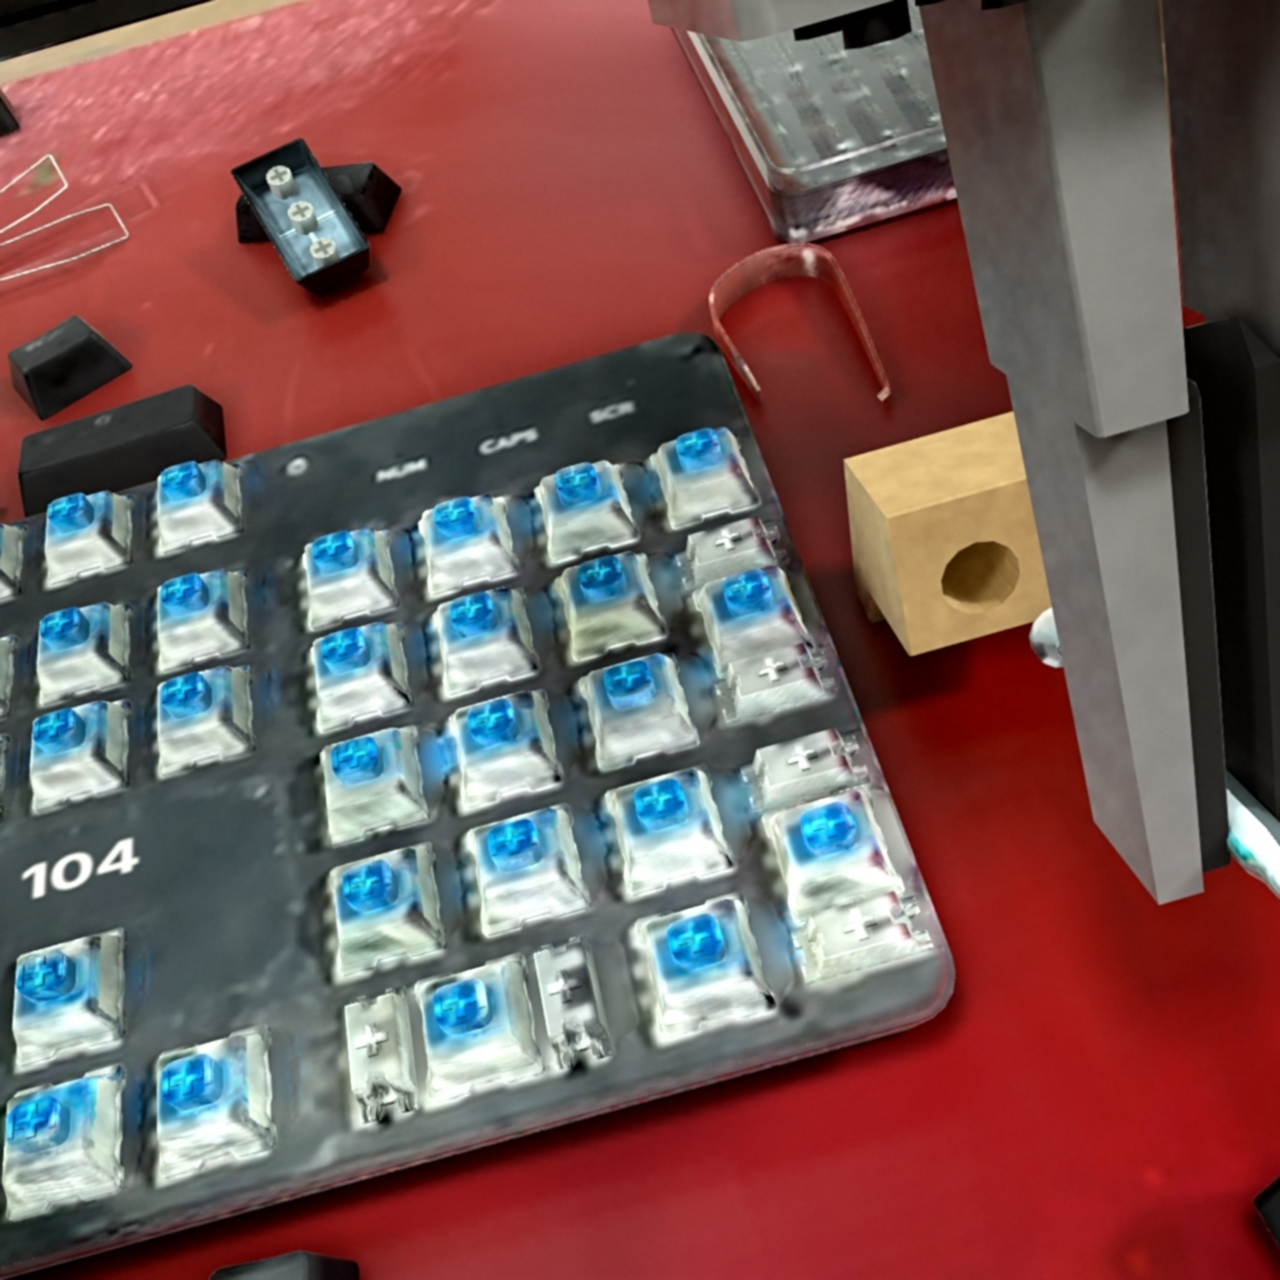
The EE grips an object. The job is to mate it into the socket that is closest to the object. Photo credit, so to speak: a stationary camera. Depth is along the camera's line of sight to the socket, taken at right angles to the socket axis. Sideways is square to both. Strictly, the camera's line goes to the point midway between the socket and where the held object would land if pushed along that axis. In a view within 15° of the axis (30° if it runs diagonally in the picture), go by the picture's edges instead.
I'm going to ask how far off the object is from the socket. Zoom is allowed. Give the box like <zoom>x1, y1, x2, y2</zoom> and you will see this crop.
<zoom>870, 340, 1190, 660</zoom>
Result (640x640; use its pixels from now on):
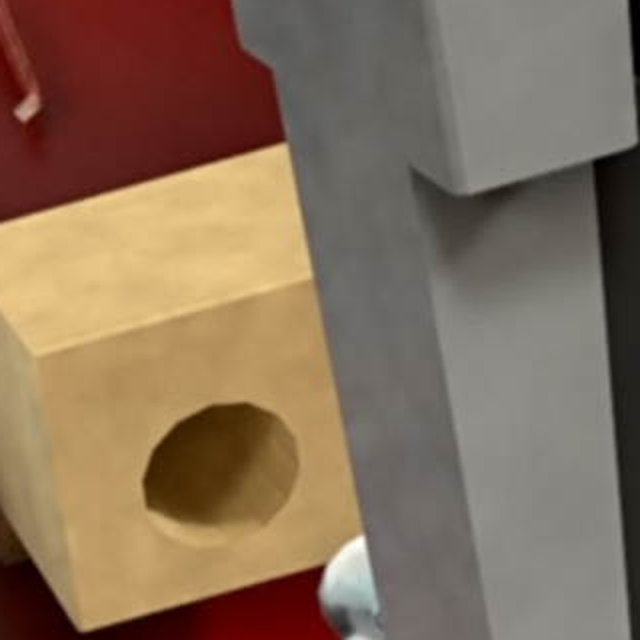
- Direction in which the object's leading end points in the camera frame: [-0.11, -0.43, 0.90]
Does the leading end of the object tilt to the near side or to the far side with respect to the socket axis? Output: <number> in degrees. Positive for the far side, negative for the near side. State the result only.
2
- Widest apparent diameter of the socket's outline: 166 px
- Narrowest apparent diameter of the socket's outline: 133 px
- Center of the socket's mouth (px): [221, 475]
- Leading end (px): [376, 582]
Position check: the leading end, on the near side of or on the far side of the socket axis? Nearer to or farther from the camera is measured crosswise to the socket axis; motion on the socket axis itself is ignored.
Near side
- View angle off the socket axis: 33°
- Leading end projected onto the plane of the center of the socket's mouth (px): [190, 365]
